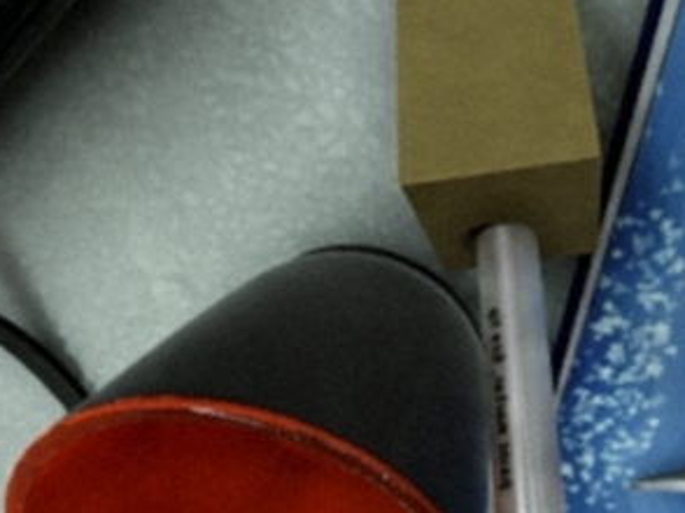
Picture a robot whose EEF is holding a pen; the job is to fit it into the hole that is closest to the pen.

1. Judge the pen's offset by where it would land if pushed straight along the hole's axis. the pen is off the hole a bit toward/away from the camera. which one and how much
toward, 5.5 mm
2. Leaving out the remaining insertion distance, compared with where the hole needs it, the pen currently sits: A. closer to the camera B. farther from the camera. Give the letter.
A
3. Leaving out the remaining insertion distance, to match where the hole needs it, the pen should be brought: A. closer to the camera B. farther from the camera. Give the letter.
B
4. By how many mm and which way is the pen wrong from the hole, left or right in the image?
2.4 mm right
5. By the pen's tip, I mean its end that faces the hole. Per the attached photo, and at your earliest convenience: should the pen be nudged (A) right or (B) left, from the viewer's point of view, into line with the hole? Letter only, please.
B
